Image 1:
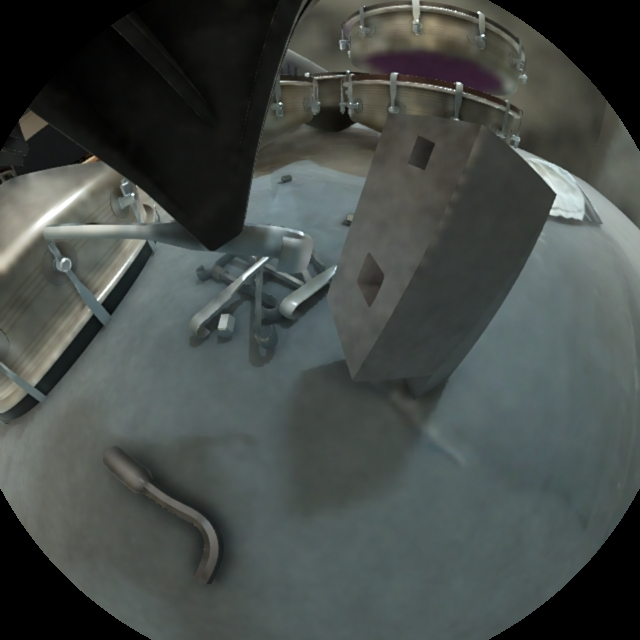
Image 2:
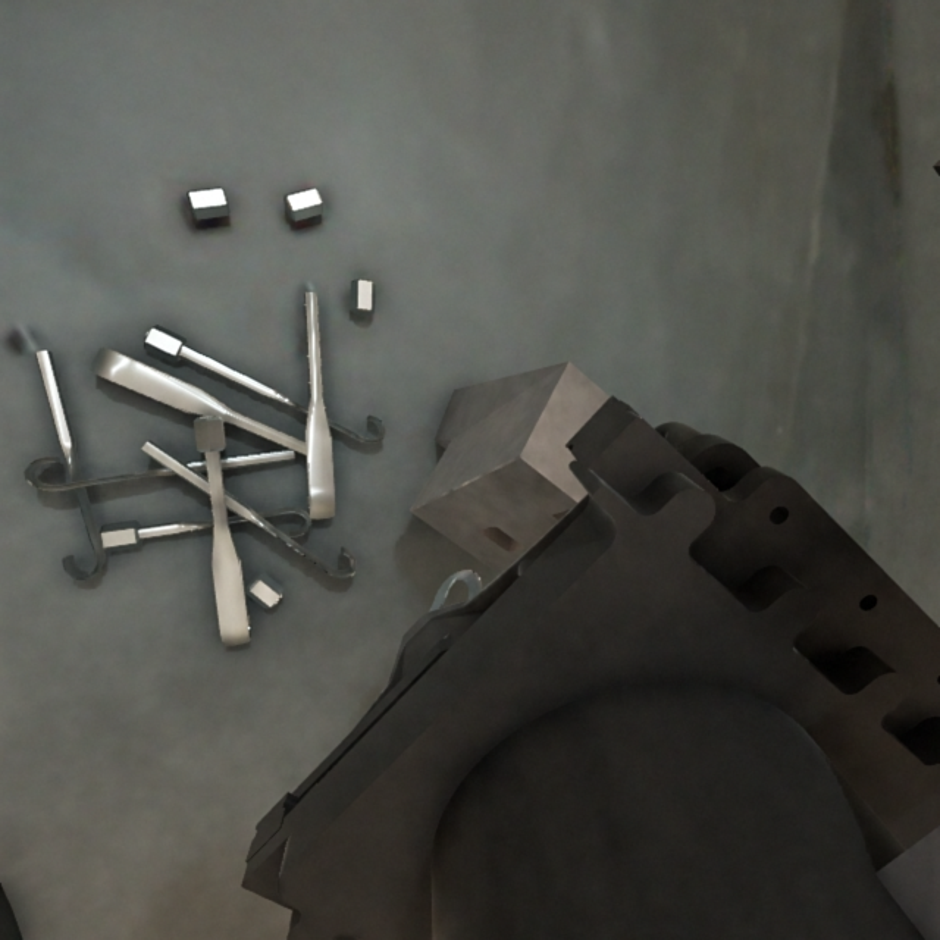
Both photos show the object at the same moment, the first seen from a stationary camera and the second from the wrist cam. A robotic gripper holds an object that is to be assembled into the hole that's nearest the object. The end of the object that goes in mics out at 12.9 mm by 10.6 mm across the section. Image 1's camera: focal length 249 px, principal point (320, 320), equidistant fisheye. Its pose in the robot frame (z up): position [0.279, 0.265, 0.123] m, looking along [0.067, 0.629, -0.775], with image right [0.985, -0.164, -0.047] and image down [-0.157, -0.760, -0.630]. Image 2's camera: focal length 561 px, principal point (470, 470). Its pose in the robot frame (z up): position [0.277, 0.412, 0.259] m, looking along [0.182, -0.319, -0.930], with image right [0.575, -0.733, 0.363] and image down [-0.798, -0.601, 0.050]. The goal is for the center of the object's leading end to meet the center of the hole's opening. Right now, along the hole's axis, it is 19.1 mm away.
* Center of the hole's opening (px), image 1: (369, 279)
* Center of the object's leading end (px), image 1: (310, 253)
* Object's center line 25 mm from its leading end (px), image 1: (227, 242)
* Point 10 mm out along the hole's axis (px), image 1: (340, 275)
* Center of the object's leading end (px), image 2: (470, 574)
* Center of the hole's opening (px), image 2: (501, 539)
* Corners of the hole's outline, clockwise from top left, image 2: (478, 530), (494, 525), (526, 548), (508, 552)
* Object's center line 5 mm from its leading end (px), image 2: (464, 586)
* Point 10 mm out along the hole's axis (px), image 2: (490, 562)
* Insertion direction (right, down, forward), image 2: [0.44, -0.78, 0.46]
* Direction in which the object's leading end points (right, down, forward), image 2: [0.43, -0.75, 0.50]
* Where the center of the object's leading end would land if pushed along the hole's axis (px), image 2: (493, 529)
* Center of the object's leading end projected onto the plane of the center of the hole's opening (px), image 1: (366, 261)
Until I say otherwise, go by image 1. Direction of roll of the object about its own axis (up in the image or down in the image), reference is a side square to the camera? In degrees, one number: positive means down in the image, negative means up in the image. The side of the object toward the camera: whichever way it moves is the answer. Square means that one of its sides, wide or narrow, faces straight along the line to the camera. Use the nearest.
18
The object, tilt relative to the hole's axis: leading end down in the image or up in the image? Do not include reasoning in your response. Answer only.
Down
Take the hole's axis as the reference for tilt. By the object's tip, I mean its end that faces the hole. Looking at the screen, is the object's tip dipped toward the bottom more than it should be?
Yes
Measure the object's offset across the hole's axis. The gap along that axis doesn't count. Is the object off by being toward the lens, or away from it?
Away from the lens, 4 mm.
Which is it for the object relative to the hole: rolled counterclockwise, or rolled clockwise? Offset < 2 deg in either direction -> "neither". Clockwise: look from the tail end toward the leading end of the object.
Counterclockwise
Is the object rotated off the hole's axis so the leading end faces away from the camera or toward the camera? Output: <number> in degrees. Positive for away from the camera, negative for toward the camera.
1
